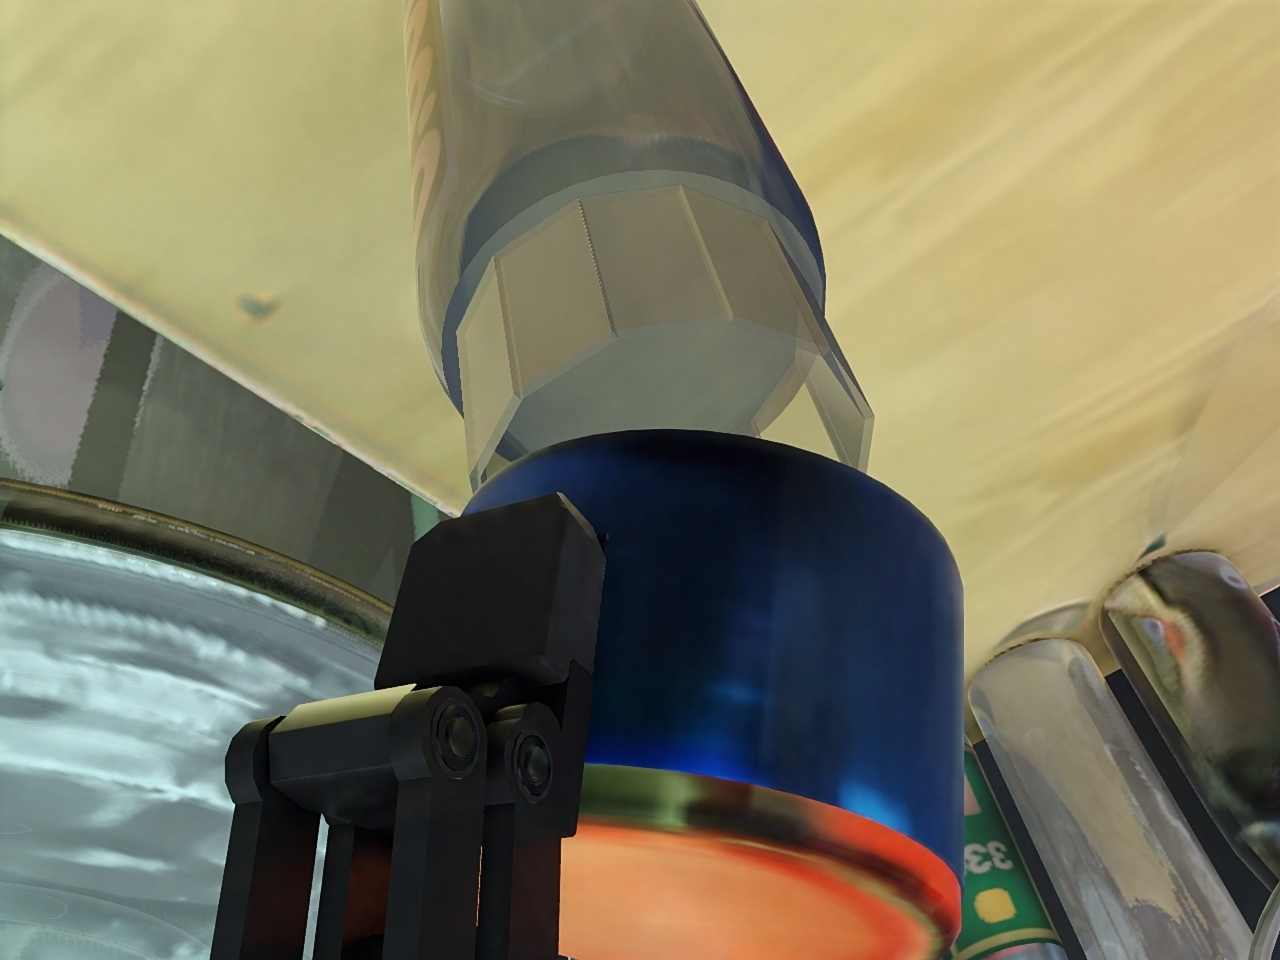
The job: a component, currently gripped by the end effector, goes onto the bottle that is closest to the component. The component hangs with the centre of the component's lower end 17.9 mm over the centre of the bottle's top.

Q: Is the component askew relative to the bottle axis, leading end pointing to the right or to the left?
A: right

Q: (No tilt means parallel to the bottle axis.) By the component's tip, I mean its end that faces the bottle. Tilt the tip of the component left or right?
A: Left

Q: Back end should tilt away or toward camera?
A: toward

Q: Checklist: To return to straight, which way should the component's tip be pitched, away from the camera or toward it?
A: The tip should be pitched 7.0° away from the camera.

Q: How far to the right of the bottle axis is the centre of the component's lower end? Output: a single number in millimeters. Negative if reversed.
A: 0

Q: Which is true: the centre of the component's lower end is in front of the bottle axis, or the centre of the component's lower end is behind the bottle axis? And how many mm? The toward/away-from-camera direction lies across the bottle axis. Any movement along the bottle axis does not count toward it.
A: 0 mm
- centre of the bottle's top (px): (677,484)
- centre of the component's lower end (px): (702,582)
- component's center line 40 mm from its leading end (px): (663,910)
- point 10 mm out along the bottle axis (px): (692,537)
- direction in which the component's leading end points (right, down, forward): [0.14, -0.81, 0.57]
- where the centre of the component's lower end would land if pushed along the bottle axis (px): (674,484)
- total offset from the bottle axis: 0 mm
